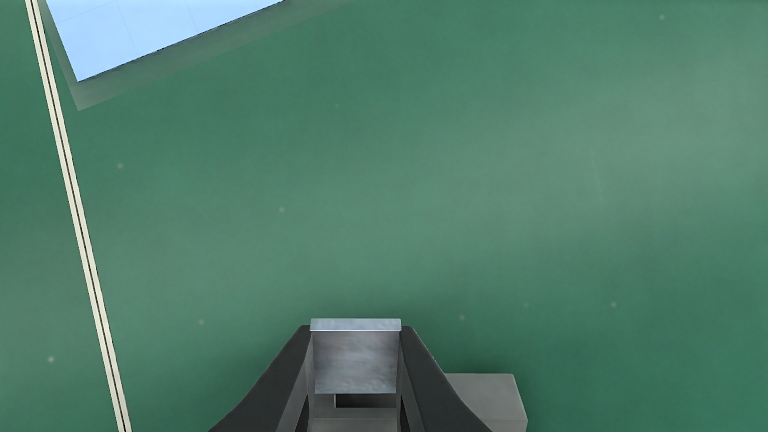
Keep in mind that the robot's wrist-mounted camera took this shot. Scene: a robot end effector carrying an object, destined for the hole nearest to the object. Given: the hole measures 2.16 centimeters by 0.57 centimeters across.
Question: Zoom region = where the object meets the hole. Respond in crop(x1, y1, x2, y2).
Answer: crop(230, 212, 450, 432)
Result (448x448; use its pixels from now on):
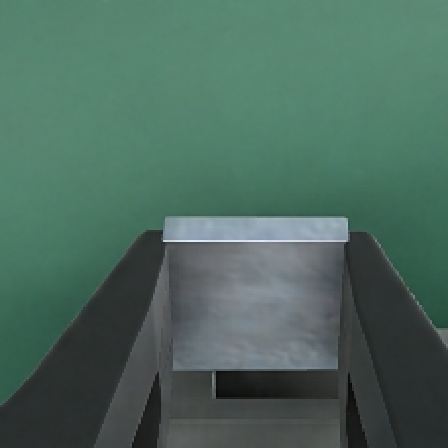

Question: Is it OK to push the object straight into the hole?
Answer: No. Shift the object 5.2 mm right and 2.7 mm to the far side. Then push it straight in.

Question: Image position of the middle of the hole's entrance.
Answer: [300, 379]

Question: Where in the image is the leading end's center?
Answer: [256, 356]

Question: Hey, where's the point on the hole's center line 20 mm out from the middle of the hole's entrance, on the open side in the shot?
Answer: [302, 255]

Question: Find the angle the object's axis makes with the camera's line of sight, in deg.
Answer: 40

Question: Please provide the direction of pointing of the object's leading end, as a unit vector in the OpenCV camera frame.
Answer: [-0.03, 0.86, 0.50]

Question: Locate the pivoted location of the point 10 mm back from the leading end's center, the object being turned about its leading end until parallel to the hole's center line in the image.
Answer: [255, 292]
